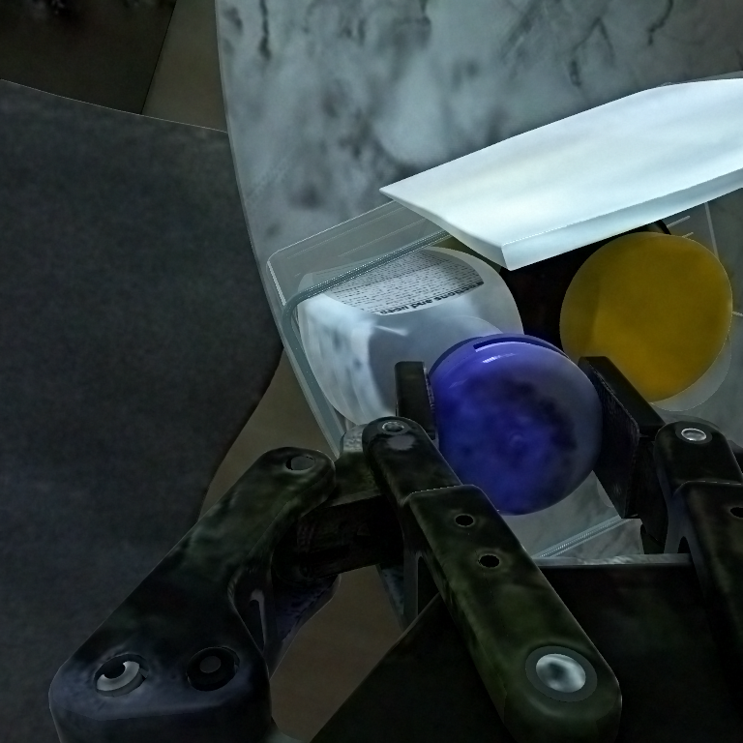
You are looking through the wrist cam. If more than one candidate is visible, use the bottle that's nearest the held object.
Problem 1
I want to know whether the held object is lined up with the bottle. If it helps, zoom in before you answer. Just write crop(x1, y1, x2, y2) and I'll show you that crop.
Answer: crop(360, 260, 640, 540)
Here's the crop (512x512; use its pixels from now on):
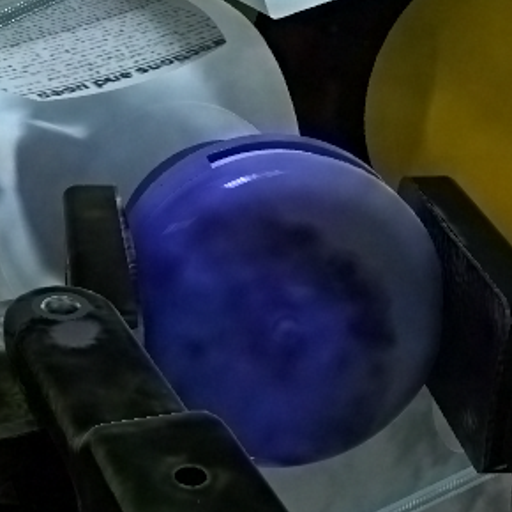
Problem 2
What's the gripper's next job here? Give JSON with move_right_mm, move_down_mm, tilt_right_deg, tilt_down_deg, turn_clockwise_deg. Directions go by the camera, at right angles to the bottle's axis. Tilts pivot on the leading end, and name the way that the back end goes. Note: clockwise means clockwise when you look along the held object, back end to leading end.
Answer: {"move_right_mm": -0.1, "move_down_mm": 0.3, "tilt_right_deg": 12, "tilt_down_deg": 0, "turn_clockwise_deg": 0}
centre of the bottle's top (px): [216, 244]
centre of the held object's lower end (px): [262, 282]
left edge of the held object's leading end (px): [108, 282]
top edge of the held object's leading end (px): [271, 132]
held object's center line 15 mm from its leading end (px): [286, 327]
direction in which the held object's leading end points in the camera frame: [0.00, -0.29, 0.96]
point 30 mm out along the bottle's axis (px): [305, 324]
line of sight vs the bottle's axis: 28°
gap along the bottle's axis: 17 mm
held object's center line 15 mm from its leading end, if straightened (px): [312, 326]
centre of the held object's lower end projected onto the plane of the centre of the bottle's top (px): [216, 242]
